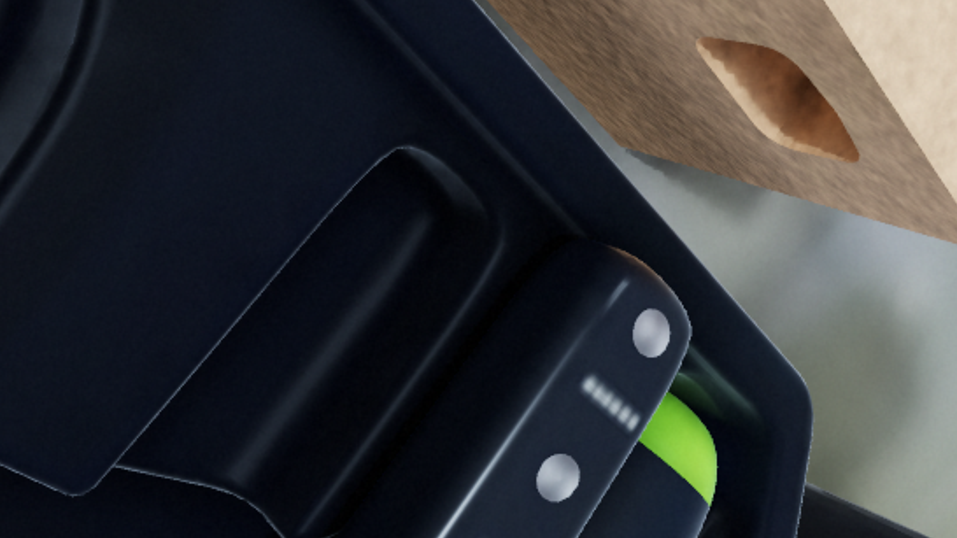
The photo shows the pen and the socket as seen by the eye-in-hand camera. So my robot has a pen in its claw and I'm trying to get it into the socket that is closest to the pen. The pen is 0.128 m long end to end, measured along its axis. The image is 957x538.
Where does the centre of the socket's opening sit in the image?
[780, 101]

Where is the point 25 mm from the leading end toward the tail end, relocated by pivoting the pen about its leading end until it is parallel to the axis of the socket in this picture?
[483, 499]

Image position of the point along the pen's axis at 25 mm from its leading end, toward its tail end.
[485, 501]

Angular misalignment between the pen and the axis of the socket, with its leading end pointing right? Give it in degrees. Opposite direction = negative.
-1

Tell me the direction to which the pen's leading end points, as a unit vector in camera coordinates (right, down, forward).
[0.56, -0.80, 0.22]

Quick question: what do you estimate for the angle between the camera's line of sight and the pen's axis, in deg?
78°

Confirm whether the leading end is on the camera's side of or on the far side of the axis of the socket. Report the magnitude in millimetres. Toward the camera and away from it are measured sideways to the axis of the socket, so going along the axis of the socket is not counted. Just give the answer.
far side, 2 mm

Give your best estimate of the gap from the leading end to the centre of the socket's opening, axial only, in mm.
20 mm

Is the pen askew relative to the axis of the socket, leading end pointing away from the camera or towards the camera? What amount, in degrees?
0°

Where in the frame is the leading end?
[641, 267]

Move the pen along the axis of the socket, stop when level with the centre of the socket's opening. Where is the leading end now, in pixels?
[757, 98]
